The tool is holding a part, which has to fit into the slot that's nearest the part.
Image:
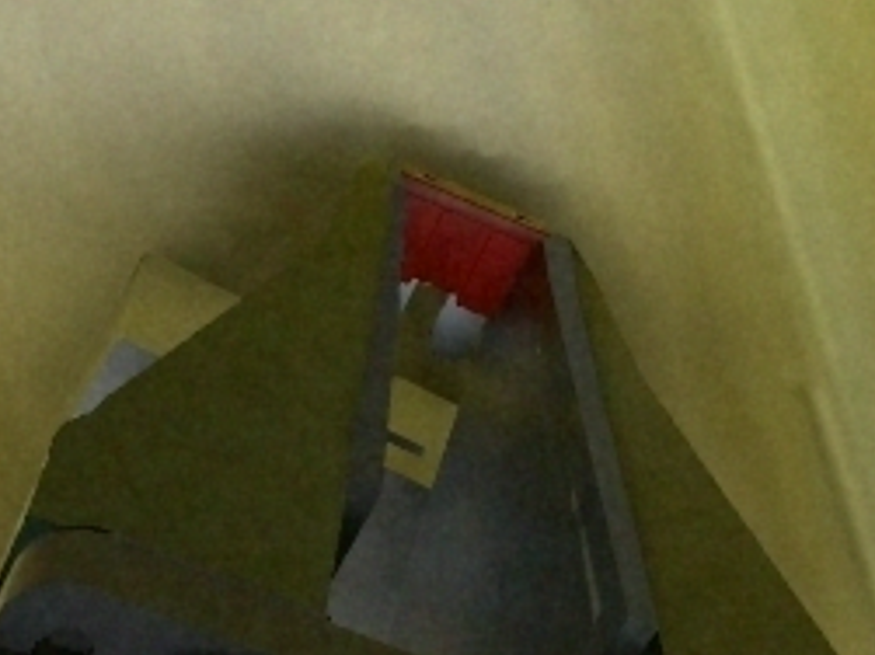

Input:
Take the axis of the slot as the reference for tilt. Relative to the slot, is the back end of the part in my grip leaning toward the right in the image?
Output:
No
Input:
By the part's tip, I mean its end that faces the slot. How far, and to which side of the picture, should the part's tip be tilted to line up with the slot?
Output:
5° to the left
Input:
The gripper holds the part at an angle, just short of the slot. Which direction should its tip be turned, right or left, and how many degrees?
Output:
Left, 5 degrees
